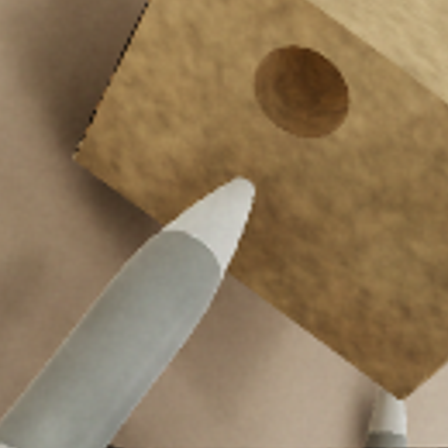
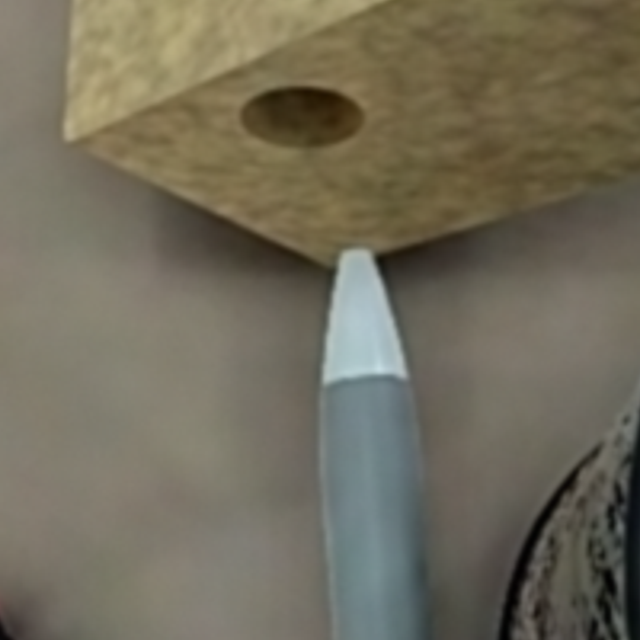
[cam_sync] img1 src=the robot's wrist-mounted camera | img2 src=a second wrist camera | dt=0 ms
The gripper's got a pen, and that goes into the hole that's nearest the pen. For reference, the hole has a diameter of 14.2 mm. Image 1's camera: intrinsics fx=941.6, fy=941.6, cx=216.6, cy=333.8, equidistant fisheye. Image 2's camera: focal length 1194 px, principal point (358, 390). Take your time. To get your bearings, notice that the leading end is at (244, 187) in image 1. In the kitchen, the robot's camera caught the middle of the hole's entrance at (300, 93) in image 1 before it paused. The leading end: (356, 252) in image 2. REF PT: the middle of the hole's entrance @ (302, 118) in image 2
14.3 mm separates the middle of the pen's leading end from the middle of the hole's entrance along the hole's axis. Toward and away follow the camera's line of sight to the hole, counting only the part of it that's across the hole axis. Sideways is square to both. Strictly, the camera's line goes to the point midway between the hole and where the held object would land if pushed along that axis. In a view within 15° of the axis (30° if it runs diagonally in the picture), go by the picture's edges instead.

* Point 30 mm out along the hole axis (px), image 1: (203, 208)
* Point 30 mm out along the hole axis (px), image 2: (302, 372)
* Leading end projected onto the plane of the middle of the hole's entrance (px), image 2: (354, 139)
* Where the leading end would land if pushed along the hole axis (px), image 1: (285, 136)

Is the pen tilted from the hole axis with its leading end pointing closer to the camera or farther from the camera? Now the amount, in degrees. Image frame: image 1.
4.6° closer

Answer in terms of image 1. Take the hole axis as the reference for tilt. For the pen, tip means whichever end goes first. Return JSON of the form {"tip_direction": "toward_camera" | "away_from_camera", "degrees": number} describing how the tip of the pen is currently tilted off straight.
{"tip_direction": "toward_camera", "degrees": 4.6}

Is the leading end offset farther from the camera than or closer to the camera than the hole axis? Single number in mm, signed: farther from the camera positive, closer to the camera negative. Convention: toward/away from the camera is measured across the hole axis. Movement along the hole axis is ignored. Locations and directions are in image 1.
7.5
